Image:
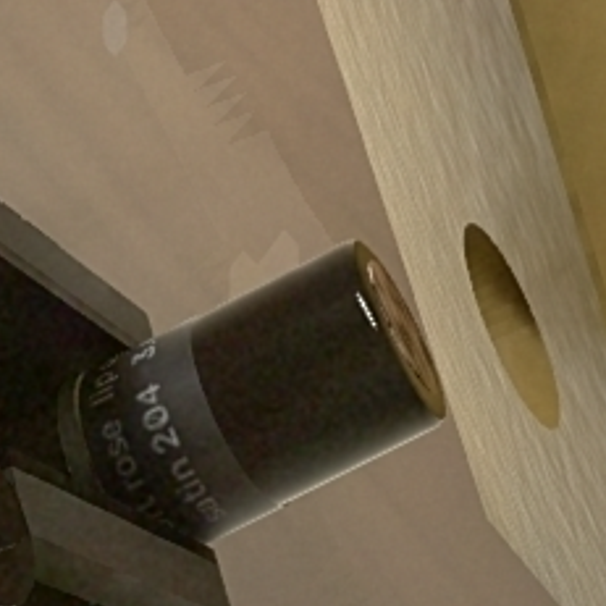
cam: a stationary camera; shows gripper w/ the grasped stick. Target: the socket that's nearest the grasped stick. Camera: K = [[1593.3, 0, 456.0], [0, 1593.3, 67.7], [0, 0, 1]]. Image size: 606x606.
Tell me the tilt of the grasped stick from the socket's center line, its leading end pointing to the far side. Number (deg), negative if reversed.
-19

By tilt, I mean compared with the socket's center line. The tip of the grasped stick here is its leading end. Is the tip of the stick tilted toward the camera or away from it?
toward

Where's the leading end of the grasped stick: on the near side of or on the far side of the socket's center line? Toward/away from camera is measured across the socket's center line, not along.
near side

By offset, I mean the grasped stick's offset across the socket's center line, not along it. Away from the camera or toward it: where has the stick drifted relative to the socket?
Toward it

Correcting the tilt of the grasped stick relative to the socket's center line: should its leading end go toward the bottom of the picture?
yes

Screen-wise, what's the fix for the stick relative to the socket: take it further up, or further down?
Take it further down on the screen.

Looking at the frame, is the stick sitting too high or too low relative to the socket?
Too high

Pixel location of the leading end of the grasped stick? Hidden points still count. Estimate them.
x=405, y=326

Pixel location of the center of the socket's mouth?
x=509, y=325

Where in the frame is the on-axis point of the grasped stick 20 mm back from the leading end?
x=205, y=427

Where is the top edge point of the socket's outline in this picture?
x=467, y=223

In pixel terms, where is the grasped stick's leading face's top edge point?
x=360, y=234

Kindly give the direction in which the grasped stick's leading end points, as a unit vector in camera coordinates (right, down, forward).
[0.89, -0.46, -0.06]

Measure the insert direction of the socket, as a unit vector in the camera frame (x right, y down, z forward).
[0.91, -0.34, 0.25]

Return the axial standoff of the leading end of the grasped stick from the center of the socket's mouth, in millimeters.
9.6

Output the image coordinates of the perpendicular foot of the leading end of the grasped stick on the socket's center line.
x=413, y=366

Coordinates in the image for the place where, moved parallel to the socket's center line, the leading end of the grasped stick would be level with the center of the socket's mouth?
x=503, y=285

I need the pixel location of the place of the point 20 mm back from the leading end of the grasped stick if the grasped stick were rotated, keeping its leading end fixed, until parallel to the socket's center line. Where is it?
x=189, y=415
